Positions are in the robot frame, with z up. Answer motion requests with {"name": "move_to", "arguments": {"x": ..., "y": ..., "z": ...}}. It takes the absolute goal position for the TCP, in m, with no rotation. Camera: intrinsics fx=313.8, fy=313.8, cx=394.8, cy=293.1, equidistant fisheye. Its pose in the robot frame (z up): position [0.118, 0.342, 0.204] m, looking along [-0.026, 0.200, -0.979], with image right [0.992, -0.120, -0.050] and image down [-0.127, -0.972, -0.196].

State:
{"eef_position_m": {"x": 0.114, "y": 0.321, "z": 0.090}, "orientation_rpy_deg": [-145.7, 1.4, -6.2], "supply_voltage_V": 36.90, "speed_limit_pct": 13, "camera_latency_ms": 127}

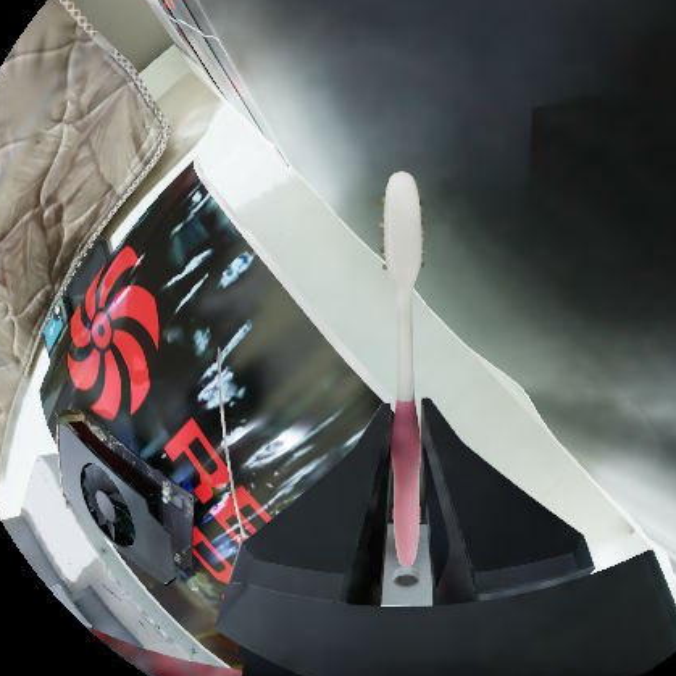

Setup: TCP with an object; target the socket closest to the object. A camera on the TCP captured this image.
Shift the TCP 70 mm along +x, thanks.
{"name": "move_to", "arguments": {"x": 0.184, "y": 0.321, "z": 0.090}}
